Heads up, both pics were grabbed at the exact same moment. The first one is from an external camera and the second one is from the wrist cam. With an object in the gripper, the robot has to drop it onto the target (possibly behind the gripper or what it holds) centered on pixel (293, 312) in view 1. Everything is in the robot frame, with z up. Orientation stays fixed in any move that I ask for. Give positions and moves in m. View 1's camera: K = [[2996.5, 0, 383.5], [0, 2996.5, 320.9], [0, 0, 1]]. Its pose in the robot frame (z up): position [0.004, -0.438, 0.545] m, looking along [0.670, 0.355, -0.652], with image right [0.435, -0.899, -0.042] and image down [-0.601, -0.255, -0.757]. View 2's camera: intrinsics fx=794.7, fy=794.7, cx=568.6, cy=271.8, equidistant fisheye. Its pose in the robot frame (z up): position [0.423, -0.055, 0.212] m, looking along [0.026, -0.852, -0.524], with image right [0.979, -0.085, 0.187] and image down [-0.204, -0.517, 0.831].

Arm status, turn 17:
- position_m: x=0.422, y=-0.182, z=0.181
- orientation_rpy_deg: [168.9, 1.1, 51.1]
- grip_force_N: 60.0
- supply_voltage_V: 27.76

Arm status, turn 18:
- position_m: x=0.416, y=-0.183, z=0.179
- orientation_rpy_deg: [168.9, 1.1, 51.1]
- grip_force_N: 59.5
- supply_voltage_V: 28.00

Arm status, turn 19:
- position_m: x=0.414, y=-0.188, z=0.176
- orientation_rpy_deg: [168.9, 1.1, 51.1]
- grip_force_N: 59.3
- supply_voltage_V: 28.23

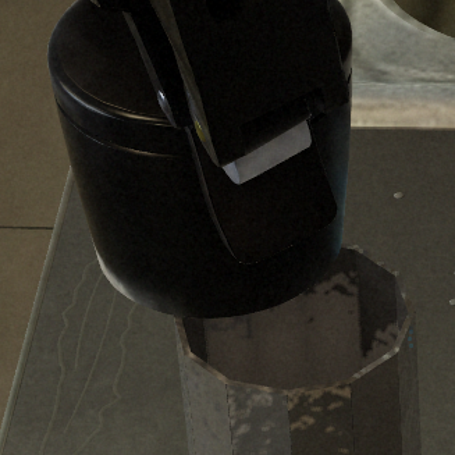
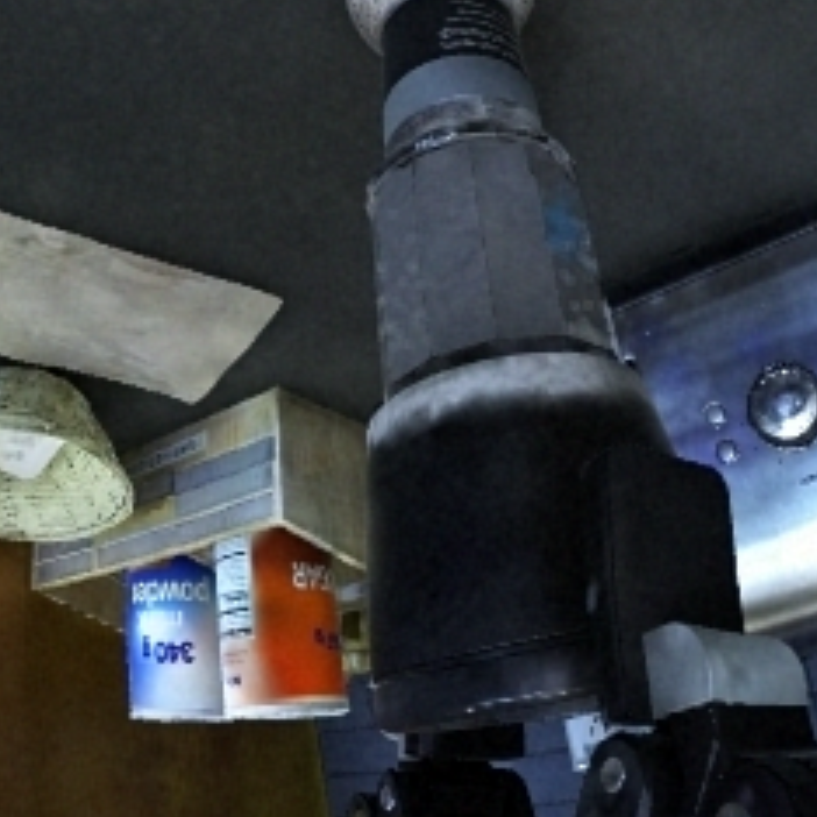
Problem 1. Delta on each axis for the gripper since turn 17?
x=-0.008, y=-0.006, z=-0.005
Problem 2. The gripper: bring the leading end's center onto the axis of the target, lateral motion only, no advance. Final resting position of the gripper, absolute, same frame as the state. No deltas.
x=0.413, y=-0.205, z=0.176
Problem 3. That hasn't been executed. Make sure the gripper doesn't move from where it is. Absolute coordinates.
x=0.414, y=-0.188, z=0.176
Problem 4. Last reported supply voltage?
28.23 V
